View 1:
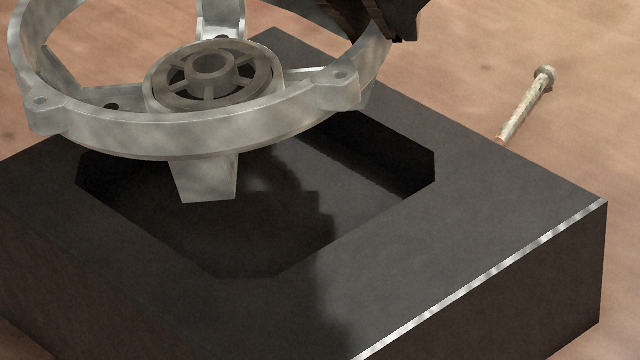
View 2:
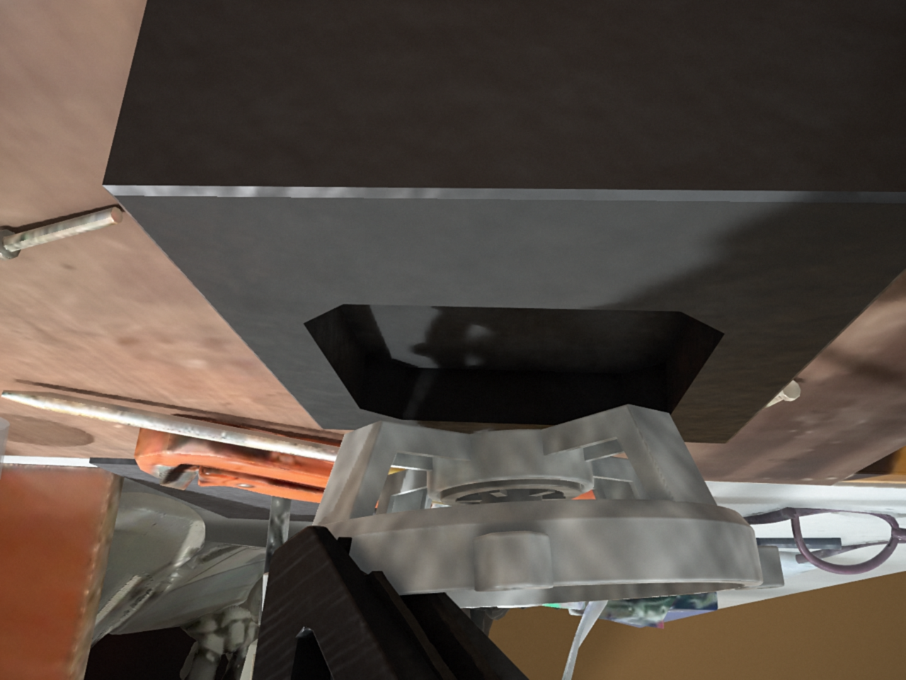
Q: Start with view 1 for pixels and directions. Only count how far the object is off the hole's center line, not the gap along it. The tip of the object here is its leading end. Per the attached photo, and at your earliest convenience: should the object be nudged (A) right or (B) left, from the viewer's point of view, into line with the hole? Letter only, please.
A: A

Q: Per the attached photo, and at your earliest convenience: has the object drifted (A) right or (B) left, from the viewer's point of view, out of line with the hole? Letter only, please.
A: B

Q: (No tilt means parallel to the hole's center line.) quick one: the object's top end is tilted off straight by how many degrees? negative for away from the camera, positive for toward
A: +3°

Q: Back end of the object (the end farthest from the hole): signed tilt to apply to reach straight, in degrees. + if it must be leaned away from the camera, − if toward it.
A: 3°

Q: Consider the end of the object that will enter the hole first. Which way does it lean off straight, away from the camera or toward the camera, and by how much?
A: Away from the camera, 3°

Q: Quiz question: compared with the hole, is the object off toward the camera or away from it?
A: Away from it

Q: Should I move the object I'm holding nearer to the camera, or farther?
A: I should move it nearer.

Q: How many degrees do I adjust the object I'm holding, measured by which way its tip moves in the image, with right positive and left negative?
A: -5°
